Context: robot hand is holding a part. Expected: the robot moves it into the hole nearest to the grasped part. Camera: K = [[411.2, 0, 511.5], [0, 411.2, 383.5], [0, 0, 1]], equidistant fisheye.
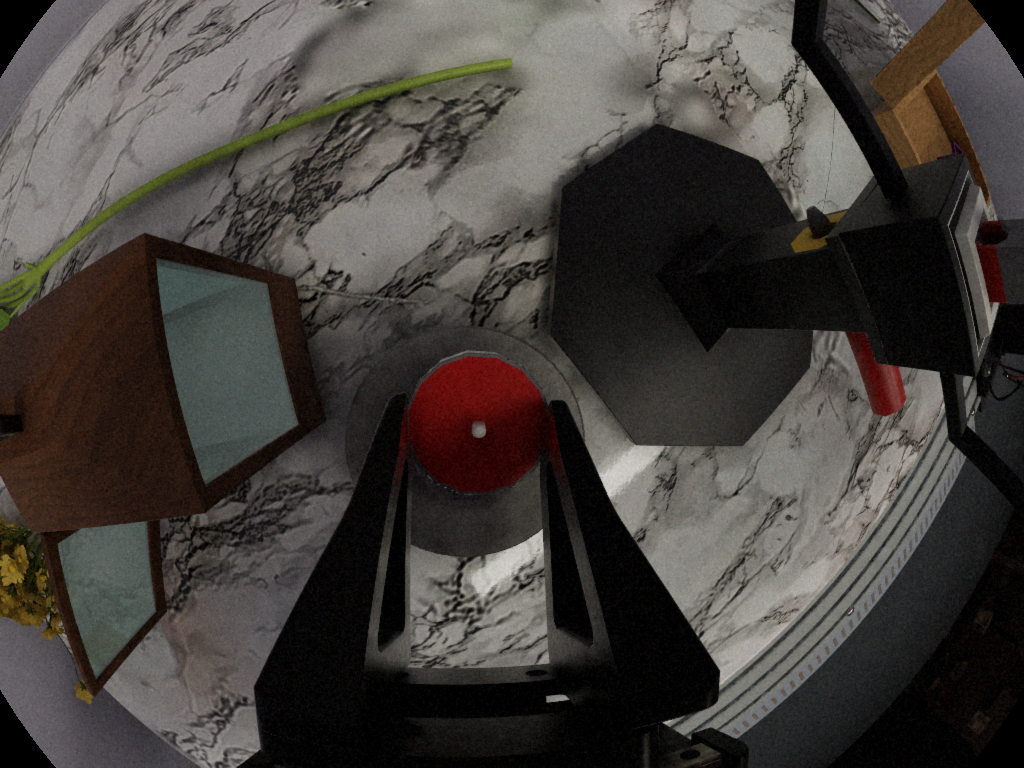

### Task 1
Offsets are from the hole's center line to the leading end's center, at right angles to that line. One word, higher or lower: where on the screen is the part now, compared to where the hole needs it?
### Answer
higher
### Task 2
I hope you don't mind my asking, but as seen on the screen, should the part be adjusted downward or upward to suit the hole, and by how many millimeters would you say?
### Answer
Downward, 18 mm
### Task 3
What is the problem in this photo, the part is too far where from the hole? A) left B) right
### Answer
B
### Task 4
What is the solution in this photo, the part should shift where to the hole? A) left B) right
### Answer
A
